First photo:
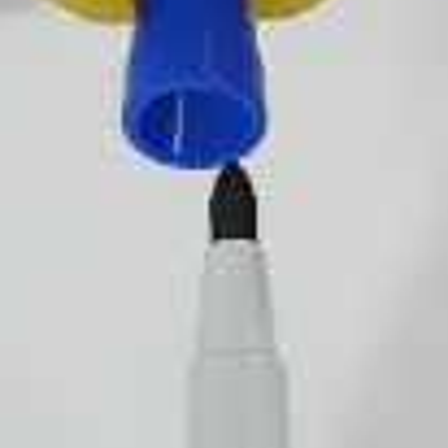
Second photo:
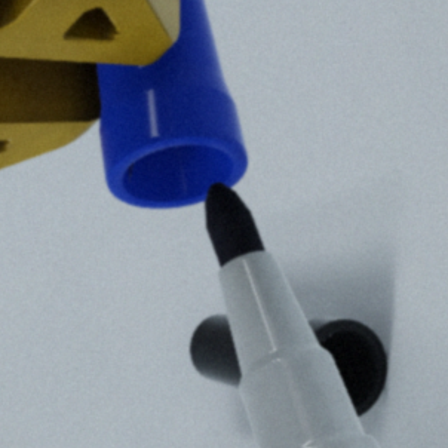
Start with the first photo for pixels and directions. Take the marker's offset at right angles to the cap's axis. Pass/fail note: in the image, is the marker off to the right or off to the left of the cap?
Off to the right
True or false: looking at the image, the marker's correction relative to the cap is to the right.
False
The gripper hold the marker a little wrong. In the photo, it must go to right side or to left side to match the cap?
Left side
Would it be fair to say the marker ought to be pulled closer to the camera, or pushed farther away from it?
pulled
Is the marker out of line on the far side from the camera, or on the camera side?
On the far side from the camera, 1.5 mm.
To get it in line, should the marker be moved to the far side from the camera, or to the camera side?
To the camera side, 1.5 mm.
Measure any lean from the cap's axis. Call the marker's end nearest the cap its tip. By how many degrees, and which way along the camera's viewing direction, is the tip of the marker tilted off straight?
12° toward the camera
